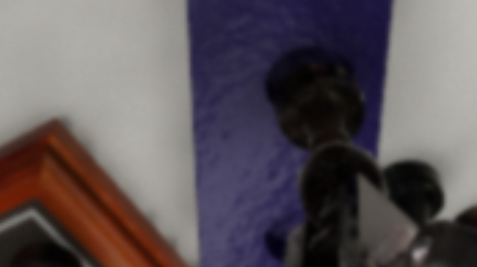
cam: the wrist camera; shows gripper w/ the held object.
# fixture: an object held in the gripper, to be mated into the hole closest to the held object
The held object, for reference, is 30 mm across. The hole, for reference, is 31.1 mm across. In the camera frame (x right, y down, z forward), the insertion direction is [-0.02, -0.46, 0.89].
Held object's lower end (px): [317, 99]
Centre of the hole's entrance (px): [310, 84]
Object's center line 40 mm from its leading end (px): [335, 173]
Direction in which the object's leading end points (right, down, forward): [-0.03, -0.37, 0.93]
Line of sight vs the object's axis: 32°
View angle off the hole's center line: 36°
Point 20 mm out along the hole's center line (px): [316, 120]
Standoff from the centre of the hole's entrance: 8 mm
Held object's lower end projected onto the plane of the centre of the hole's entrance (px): [315, 85]
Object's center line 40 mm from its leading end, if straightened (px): [333, 183]
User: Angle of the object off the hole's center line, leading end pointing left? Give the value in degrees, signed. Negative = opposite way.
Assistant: 2
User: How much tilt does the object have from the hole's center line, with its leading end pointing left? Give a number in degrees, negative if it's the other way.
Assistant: 2
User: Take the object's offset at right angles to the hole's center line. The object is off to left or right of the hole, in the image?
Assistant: Right
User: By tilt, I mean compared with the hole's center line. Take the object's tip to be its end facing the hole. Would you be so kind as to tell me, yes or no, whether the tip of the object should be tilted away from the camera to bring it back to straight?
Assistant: No
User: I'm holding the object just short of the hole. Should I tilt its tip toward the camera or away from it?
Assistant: Toward the camera.
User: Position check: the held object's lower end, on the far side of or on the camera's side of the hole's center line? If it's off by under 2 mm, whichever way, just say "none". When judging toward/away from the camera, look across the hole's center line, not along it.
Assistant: none
